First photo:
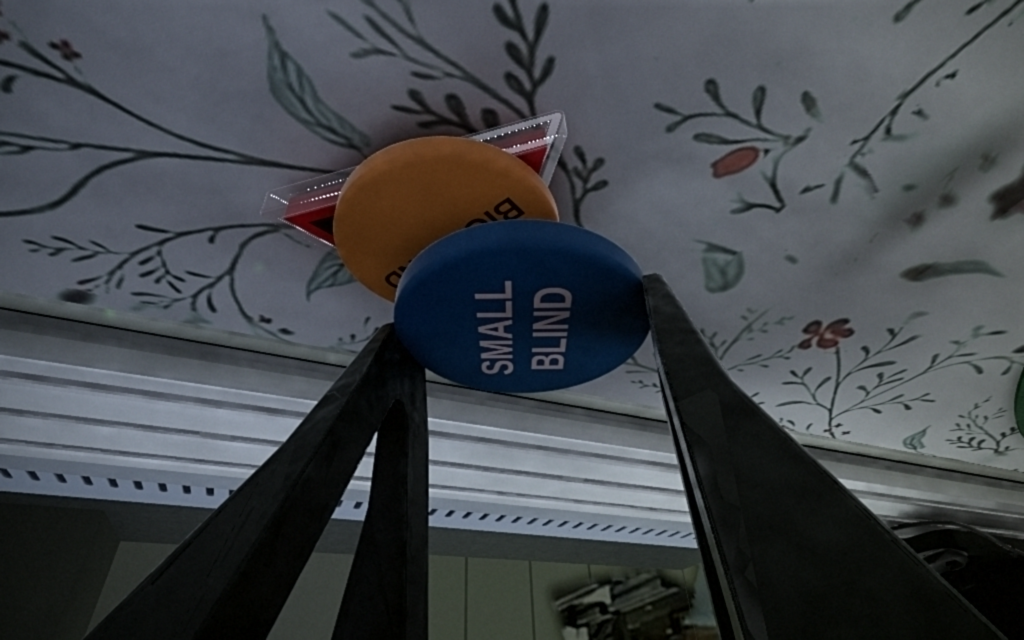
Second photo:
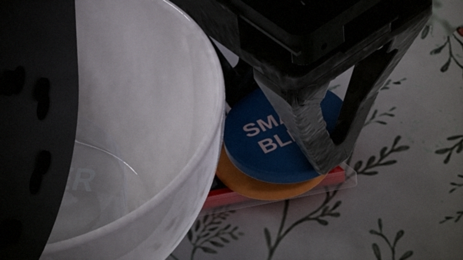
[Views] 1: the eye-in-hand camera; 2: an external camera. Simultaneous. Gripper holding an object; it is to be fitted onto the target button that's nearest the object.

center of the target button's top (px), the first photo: [448, 248]
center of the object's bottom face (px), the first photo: [522, 308]
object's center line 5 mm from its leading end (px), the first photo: [522, 329]
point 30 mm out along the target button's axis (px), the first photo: [443, 364]
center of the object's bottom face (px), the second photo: [288, 136]
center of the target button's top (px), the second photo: [272, 143]
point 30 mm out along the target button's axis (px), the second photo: [267, 90]
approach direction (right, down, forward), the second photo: [0.08, 0.67, 0.74]
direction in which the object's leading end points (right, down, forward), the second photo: [0.11, 0.69, 0.72]
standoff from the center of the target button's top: 1.8 cm
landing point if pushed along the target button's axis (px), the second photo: [291, 168]
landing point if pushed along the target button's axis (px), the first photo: [518, 242]
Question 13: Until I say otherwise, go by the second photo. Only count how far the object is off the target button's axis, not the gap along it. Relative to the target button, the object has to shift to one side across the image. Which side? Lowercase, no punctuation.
left
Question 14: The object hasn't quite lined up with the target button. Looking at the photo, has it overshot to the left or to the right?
It has overshot to the right.
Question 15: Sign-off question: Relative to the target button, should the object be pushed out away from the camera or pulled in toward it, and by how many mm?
Out away from the camera, 14 mm
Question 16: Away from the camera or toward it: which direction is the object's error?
Toward the camera.
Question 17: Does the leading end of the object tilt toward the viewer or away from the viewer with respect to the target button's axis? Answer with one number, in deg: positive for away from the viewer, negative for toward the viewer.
-2
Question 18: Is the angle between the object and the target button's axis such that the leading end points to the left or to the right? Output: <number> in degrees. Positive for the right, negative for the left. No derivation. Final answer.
+1
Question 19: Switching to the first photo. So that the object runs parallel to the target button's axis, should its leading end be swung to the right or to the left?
left
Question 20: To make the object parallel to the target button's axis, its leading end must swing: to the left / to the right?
left
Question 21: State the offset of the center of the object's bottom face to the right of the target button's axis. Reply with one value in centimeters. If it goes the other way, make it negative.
+1.5
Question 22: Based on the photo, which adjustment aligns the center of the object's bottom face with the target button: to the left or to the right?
left
